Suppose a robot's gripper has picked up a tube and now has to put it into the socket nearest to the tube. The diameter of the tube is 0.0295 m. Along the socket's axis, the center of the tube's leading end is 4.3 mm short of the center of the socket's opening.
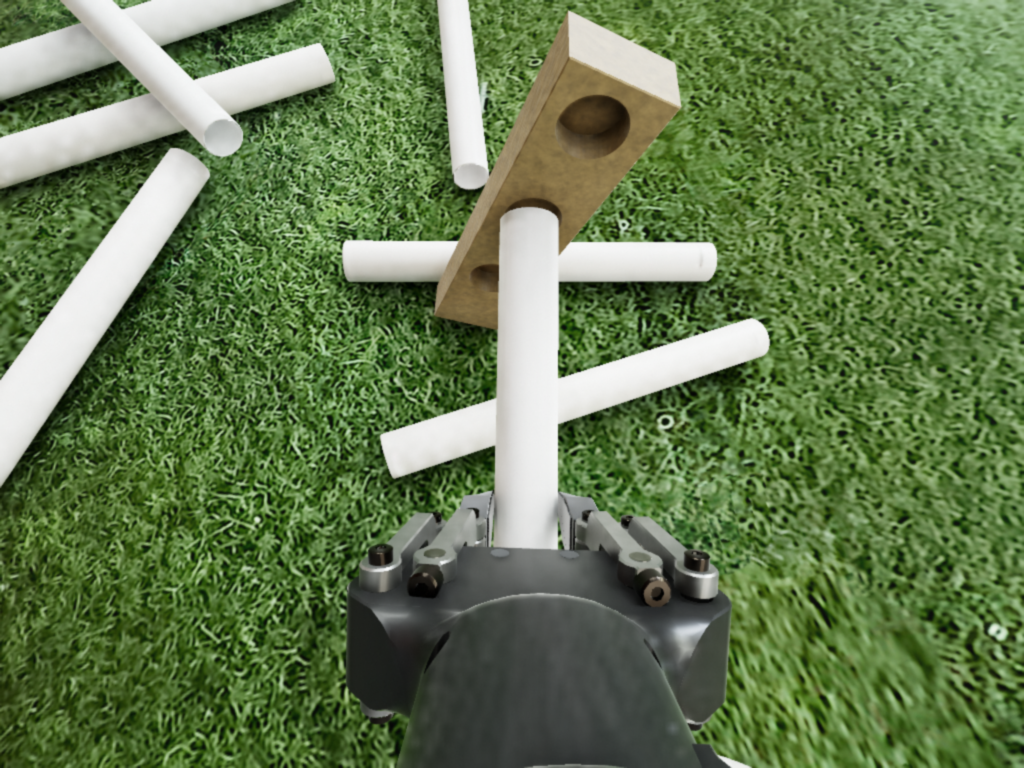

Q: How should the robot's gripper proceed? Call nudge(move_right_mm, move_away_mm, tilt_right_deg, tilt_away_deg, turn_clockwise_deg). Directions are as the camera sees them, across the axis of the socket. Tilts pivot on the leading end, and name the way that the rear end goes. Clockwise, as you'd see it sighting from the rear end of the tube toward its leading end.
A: nudge(1.9, 3.4, -1, -14, 0)
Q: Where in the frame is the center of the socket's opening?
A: (532, 219)
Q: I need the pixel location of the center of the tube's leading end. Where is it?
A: (529, 221)
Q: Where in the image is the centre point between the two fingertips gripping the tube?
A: (525, 495)
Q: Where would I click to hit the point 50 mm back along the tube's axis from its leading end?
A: (528, 316)
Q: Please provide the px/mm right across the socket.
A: 1.9
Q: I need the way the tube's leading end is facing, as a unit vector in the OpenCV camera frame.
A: [0.02, -0.99, 0.14]
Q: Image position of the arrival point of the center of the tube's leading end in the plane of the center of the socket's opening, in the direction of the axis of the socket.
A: (529, 214)
